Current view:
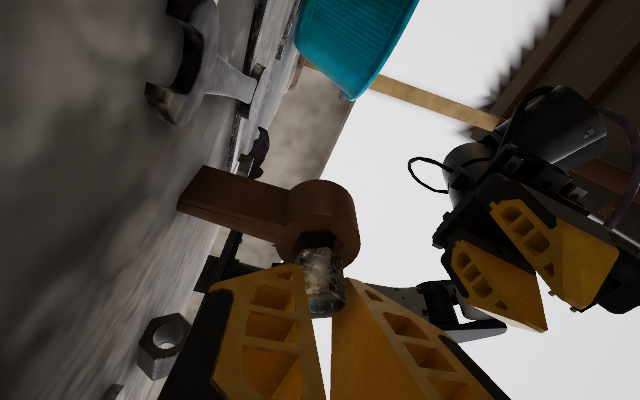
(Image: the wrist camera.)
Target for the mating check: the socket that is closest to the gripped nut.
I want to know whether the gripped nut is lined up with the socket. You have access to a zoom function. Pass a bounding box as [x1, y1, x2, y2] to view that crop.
[250, 190, 370, 310]
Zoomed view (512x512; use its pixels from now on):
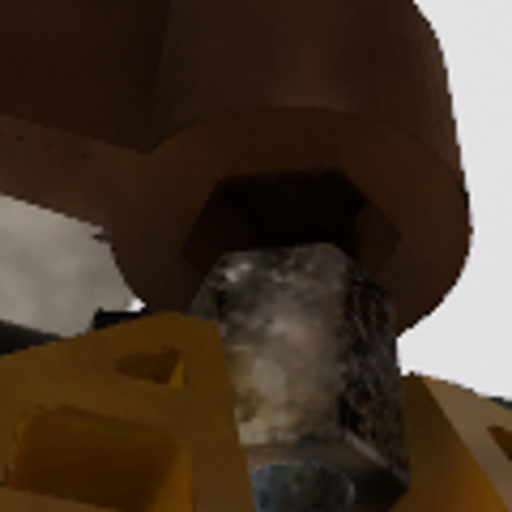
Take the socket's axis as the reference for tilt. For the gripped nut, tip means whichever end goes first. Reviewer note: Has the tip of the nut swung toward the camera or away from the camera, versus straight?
The tip has swung 4° toward the camera.
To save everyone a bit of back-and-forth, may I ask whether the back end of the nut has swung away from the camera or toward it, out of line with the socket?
Away
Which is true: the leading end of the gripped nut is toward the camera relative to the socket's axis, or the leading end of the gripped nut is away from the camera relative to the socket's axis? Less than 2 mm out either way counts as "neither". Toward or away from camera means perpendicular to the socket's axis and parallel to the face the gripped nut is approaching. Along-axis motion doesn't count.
Away
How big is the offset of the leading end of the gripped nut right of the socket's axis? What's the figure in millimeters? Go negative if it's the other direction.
-0.1
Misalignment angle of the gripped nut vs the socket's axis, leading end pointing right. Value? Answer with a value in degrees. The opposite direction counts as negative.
-1
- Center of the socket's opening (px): (290, 245)
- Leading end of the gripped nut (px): (289, 308)
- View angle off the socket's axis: 46°
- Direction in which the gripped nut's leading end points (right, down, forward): [-0.02, -0.64, 0.77]
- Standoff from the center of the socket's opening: 2.5 mm
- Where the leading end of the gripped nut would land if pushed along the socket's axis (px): (289, 287)
